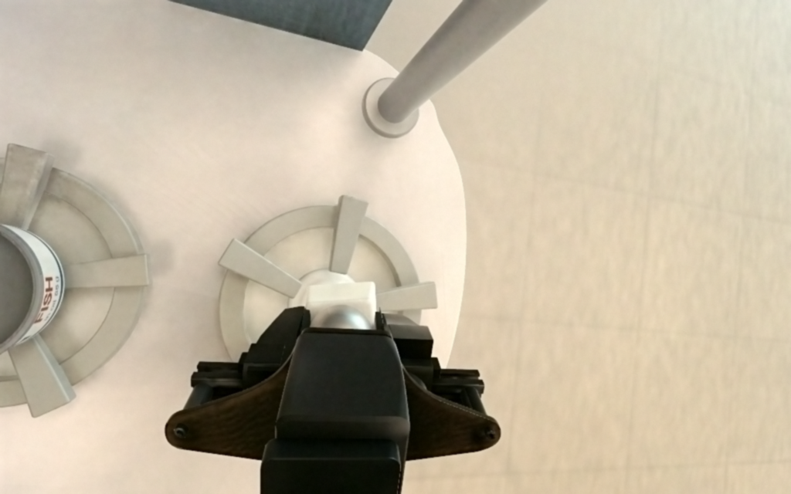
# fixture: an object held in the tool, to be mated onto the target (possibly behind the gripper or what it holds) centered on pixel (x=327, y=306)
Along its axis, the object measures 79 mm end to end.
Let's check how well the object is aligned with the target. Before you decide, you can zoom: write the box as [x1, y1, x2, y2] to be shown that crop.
[260, 240, 410, 390]
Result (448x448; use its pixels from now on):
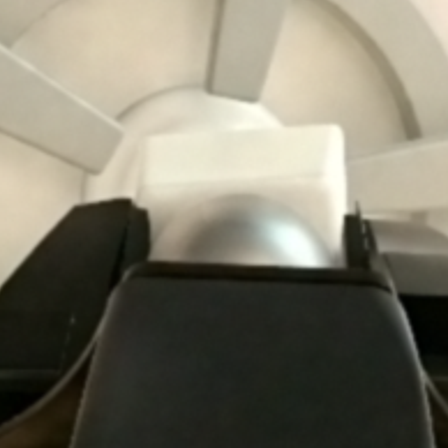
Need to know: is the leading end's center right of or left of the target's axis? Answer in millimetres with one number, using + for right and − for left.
0.2
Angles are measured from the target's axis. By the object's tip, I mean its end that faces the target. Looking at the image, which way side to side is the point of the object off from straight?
Right
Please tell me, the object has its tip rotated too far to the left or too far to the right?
Too far to the right.
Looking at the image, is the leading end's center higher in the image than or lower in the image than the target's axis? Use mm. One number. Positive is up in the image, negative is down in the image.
-0.1
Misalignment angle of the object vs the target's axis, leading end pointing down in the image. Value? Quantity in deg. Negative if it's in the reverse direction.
1
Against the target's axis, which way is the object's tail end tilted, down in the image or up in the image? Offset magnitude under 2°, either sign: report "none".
none
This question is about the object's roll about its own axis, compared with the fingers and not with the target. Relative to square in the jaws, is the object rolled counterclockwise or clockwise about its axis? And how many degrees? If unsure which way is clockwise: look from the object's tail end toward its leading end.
7° counterclockwise
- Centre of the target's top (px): [199, 199]
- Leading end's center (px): [246, 230]
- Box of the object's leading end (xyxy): [139, 123, 353, 340]
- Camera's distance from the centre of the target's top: 29.1 cm
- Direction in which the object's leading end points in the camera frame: [-0.10, 0.04, 0.99]
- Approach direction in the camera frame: [-0.31, 0.02, 0.95]
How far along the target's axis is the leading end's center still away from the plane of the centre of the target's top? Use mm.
Hard to tell from nearly end-on: about 39 to 69 mm. A look from the side would help.
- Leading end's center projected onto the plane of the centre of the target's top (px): [200, 200]
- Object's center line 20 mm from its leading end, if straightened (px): [271, 246]
